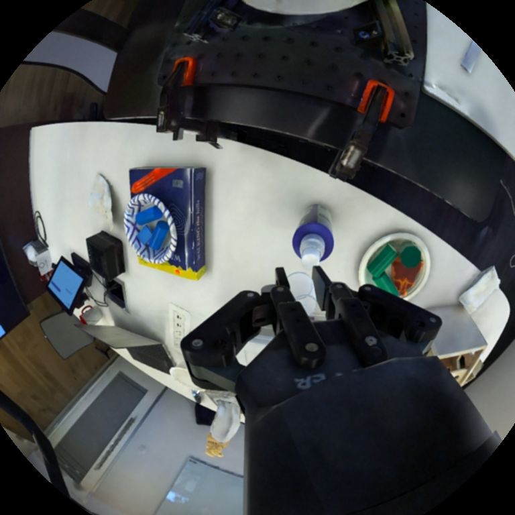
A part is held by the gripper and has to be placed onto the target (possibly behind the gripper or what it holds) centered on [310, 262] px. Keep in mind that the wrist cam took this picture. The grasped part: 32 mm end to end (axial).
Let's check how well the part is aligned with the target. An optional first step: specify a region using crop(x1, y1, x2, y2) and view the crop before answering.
crop(270, 240, 370, 340)
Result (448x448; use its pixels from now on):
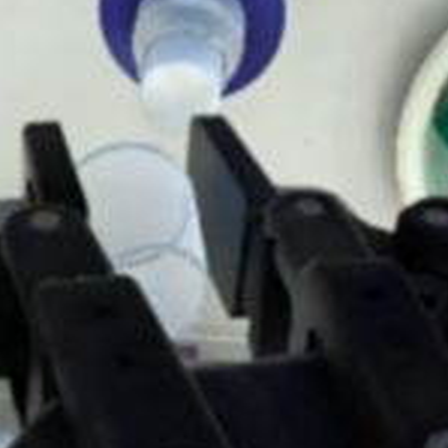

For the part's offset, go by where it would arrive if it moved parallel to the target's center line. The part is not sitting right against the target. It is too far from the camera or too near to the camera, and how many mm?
Too far from the camera, by 5.9 mm.

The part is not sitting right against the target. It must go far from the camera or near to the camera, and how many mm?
Near to the camera, by 5.9 mm.

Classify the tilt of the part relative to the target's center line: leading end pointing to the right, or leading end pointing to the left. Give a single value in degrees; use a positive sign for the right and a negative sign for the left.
-15

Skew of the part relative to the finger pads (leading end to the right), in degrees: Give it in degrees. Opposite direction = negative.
+2

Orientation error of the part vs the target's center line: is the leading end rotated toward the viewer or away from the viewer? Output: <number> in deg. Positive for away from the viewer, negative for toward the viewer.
+7

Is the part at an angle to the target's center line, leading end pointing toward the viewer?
No
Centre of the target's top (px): [178, 100]
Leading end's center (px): [124, 206]
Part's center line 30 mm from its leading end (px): [151, 293]
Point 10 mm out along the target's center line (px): [174, 121]
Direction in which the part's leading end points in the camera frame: [0.03, -0.33, 0.94]
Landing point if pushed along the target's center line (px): [145, 119]
